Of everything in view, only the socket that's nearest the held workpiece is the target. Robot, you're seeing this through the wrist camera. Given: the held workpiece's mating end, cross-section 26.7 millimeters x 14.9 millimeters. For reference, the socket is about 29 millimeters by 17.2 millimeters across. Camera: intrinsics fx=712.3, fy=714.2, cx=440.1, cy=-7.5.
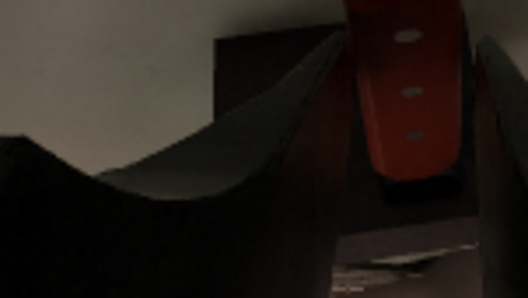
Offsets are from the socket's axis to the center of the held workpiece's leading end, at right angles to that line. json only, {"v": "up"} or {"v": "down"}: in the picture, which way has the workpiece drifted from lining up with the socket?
{"v": "up"}

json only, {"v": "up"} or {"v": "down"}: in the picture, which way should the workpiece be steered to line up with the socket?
{"v": "down"}

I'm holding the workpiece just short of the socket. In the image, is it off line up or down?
up

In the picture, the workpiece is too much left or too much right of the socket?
Too much left

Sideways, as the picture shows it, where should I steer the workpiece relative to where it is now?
Further right
